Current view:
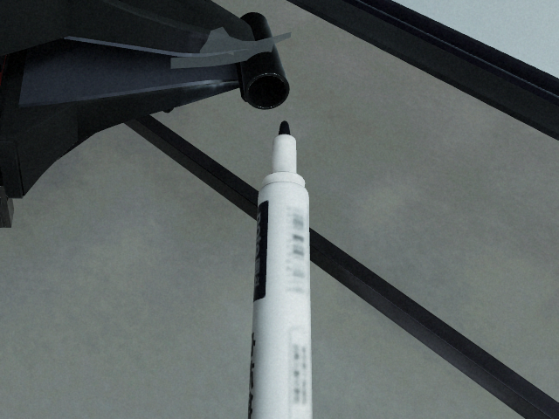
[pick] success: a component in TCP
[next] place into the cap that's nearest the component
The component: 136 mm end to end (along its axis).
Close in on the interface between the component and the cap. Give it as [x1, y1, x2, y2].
[210, 70, 380, 240]
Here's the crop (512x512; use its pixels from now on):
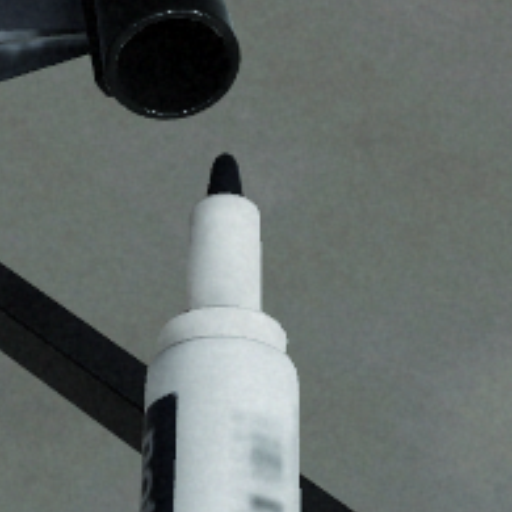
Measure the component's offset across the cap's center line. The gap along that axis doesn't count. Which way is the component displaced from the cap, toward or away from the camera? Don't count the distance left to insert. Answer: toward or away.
away
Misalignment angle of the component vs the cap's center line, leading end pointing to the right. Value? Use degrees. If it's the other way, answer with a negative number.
12
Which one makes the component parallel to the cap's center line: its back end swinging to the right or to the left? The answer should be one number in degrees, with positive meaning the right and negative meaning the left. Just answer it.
12
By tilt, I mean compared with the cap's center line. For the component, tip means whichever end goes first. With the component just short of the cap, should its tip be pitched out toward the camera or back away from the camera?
Back away from the camera
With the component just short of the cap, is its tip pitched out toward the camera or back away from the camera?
Out toward the camera
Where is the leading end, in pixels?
(225, 155)
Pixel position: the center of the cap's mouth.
(173, 67)
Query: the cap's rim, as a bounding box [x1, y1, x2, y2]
[116, 20, 228, 111]
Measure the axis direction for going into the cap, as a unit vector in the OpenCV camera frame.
[-0.16, -0.78, 0.60]
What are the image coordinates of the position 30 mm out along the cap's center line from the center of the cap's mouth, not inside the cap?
(221, 278)
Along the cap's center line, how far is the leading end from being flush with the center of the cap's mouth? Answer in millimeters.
4 mm
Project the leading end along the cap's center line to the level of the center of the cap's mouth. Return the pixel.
(219, 129)
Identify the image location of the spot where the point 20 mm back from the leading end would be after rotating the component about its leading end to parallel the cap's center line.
(259, 292)
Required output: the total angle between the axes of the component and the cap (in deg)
14°
